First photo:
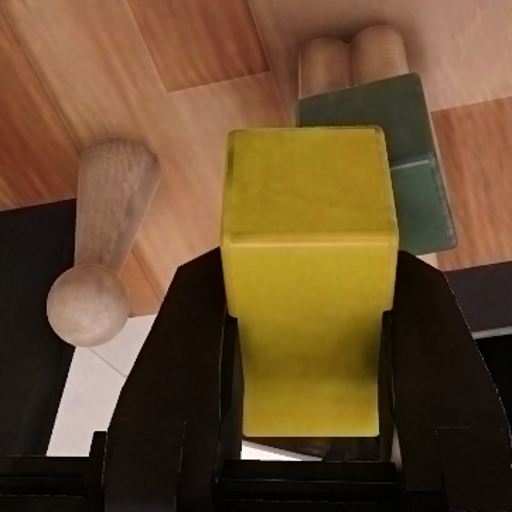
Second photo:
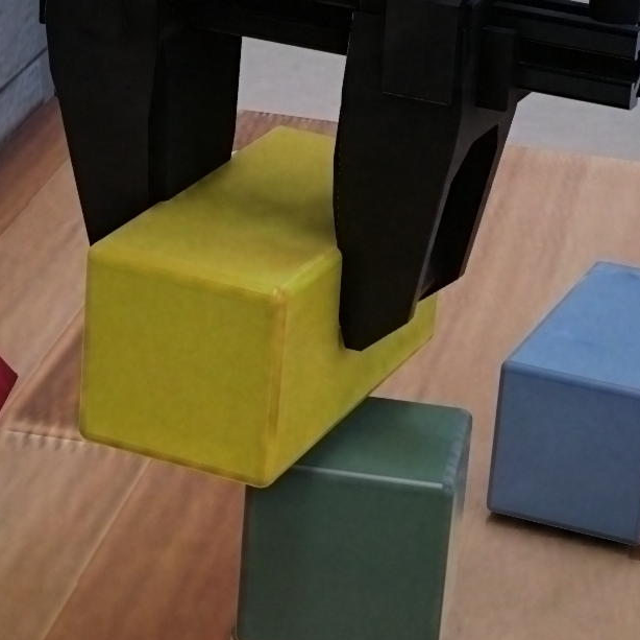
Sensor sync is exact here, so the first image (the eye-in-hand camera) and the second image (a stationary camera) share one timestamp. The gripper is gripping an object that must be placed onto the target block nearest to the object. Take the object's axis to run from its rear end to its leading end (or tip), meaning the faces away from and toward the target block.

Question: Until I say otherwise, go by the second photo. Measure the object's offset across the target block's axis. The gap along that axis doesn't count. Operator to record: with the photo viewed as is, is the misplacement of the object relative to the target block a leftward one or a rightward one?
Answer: Leftward

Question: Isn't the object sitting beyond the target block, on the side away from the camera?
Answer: Yes

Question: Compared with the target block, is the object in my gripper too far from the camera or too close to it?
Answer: It's too far from the camera.

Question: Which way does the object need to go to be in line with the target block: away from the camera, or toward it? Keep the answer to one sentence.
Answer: It needs to go toward the camera.

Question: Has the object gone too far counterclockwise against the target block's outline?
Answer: No
